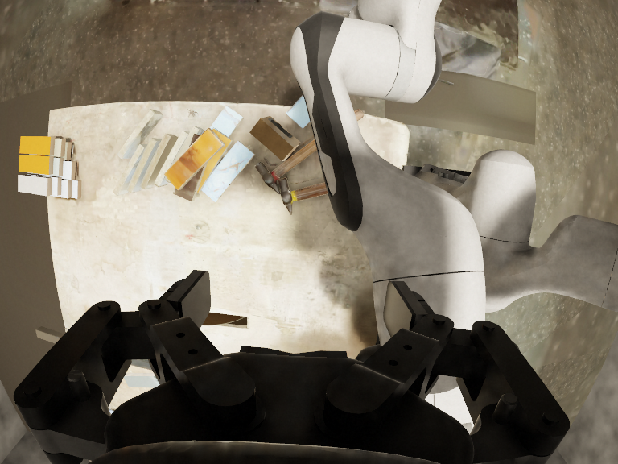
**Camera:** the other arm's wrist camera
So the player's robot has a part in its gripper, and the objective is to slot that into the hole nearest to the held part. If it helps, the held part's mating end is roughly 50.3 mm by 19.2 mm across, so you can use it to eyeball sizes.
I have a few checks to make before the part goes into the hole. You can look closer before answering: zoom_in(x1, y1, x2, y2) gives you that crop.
zoom_in(230, 90, 330, 190)
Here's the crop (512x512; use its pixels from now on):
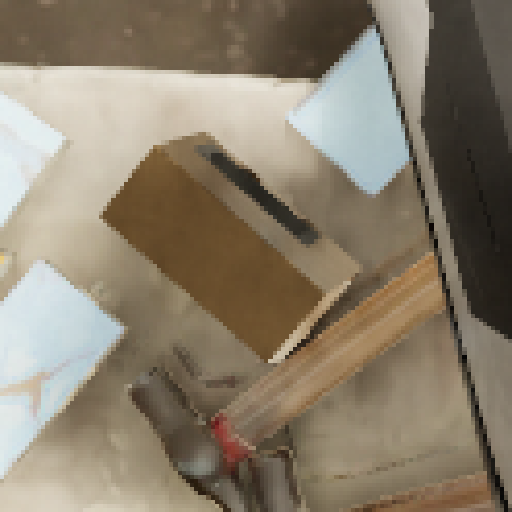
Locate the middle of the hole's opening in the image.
[258, 192]
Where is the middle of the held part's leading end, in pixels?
[333, 155]
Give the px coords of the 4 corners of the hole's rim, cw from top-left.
[202, 154], [219, 149], [312, 230], [298, 237]
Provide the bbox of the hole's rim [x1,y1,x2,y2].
[202, 149, 312, 237]
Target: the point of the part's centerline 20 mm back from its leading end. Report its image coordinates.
[364, 122]
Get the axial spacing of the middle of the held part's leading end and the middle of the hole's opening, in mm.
32.4
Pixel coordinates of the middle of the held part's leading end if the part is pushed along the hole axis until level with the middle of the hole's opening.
[286, 210]
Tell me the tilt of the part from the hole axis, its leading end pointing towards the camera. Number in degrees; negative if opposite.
-1
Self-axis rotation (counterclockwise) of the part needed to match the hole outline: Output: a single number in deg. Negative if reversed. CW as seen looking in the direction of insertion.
-1
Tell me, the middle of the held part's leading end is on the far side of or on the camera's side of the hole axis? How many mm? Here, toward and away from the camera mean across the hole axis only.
Can't tell exactly from this view: probably between 16.0 mm to the camera's side and 10.0 mm to the far side. A closer look or another angle would help.
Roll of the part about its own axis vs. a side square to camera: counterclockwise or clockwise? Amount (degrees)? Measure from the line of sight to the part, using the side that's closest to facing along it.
5° clockwise
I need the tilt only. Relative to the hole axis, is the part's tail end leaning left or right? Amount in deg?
3° right
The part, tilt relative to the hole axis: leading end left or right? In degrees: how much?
3° left
